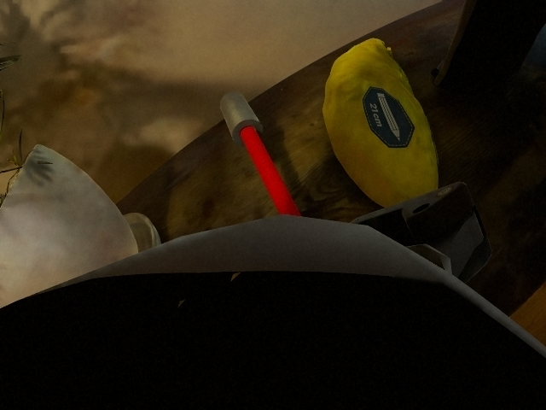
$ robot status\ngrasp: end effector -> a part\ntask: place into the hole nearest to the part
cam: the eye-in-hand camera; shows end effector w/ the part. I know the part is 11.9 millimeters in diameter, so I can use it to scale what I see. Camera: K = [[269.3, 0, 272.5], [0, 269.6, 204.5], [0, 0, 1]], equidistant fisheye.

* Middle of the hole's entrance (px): x=247, y=133
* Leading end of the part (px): x=246, y=130
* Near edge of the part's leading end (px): x=244, y=126
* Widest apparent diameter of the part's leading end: 15 px
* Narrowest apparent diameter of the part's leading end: 9 px
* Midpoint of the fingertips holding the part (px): x=311, y=255
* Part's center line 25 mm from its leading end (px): x=259, y=155
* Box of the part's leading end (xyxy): [239, 125, 253, 135]
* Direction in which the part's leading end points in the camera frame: [-0.42, -0.84, 0.34]
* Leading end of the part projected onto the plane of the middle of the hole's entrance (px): x=245, y=128
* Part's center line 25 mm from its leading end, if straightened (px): x=255, y=147
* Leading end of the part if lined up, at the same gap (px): x=248, y=134
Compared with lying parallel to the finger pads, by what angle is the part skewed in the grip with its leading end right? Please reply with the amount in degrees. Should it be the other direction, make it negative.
0
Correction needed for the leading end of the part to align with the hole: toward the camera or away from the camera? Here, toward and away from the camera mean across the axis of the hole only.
Away
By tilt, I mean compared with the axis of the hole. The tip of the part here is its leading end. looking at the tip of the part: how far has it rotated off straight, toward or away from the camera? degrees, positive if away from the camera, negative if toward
-21°
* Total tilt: 21°
